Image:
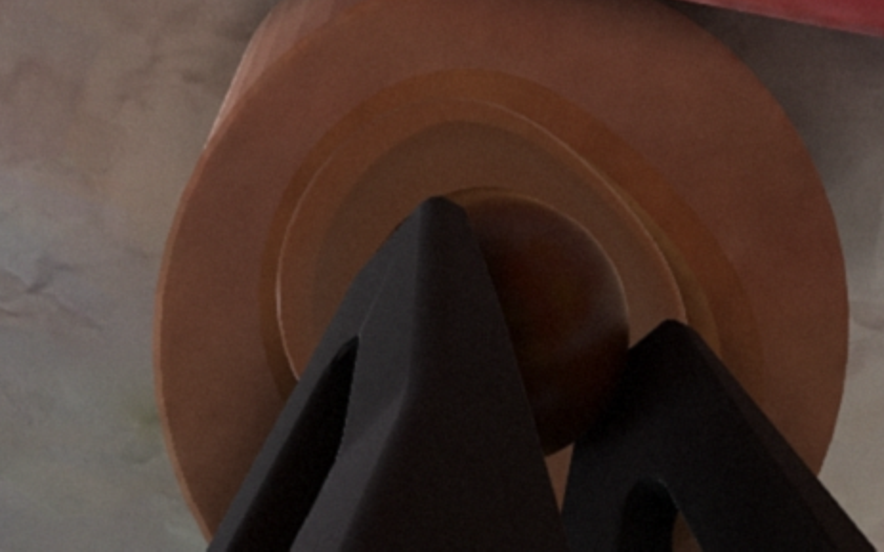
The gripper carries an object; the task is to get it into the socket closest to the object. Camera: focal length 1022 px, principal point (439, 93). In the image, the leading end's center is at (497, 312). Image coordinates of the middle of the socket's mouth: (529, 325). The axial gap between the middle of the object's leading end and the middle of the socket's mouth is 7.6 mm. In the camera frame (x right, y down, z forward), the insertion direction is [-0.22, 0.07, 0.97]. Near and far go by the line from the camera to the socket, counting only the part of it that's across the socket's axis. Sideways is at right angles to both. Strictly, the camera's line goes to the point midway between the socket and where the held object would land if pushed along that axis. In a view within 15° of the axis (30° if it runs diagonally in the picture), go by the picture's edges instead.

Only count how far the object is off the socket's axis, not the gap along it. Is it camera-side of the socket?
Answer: Yes.

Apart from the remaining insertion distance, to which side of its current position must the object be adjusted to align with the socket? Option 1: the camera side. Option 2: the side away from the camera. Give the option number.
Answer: 2

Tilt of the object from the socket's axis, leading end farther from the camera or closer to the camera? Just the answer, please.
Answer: closer

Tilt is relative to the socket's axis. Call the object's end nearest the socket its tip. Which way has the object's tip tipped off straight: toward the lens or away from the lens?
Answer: Toward the lens, by 7°.

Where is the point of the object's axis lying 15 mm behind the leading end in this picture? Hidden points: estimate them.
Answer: (557, 346)

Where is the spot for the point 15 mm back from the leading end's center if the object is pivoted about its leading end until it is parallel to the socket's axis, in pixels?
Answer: (542, 335)

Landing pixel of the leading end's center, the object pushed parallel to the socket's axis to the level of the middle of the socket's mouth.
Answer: (479, 302)

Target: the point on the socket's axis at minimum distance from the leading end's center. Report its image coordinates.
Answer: (550, 336)
